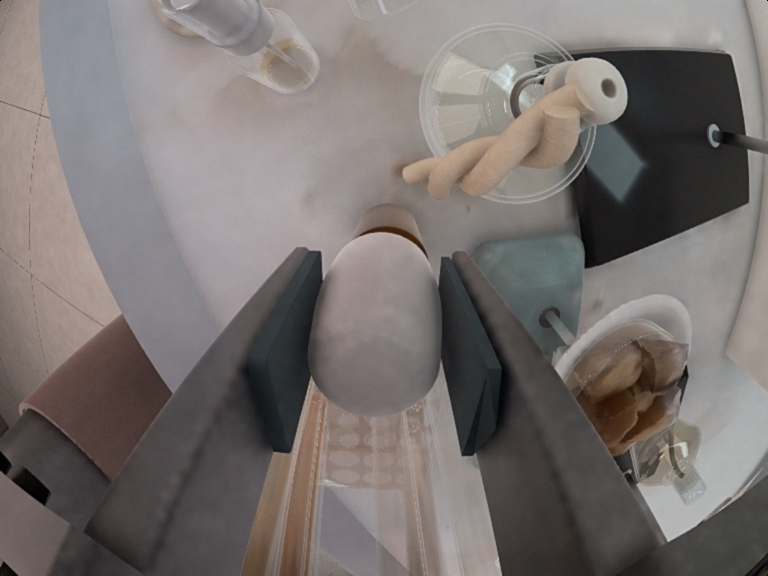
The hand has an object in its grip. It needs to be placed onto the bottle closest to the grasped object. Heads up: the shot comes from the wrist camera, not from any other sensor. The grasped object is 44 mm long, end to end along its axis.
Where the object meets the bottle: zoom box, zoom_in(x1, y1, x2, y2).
zoom_in(180, 150, 470, 440)
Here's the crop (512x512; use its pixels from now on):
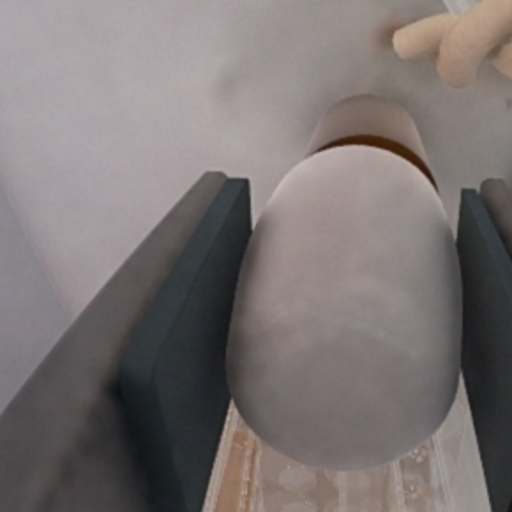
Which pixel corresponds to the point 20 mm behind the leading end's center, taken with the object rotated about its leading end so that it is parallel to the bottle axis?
[354, 291]
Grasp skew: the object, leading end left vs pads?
No
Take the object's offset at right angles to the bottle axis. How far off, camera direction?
5.5 mm too close to the camera.
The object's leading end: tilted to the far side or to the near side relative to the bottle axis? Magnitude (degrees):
0 deg
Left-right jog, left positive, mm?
-1.7 mm
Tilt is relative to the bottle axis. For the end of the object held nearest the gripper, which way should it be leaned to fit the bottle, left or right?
right
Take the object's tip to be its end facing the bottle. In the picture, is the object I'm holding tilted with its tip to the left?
No
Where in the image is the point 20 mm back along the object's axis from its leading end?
[350, 290]
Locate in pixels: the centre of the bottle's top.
[365, 214]
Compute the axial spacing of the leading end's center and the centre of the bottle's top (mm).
23.6 mm
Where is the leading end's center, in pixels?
[355, 233]
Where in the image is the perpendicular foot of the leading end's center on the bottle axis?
[366, 263]
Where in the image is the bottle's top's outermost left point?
[291, 214]
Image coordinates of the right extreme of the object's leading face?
[446, 234]
